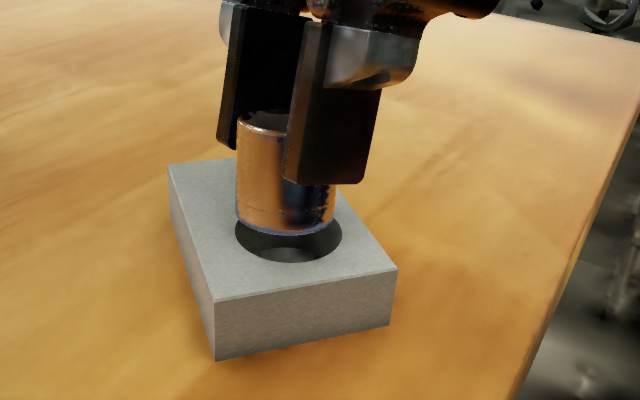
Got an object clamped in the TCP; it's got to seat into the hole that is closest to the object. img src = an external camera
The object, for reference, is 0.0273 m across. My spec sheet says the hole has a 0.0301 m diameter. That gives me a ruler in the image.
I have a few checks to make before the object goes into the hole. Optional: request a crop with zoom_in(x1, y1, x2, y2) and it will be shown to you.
zoom_in(180, 130, 370, 320)
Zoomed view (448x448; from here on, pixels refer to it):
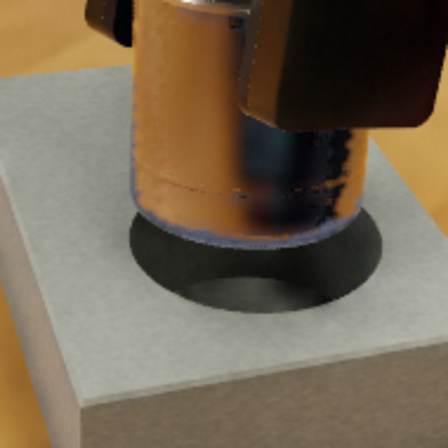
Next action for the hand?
Tilt the object's tail end 10.7° toward the viewer, pivoting on its bottom. Shift the object 1 mm to the right. Then push it straight in.
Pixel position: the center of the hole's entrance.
(256, 237)
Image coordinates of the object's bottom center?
(245, 208)
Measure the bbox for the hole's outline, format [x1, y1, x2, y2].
[129, 170, 381, 313]
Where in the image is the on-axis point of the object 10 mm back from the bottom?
(250, 127)
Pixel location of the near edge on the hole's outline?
(253, 313)
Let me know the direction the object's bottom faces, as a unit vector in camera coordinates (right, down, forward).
[-0.07, 0.94, 0.35]
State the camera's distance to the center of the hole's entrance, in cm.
17.9 cm
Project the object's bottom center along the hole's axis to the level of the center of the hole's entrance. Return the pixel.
(244, 240)
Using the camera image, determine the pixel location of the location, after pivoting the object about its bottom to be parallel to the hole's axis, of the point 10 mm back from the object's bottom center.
(249, 134)
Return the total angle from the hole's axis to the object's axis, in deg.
10.8
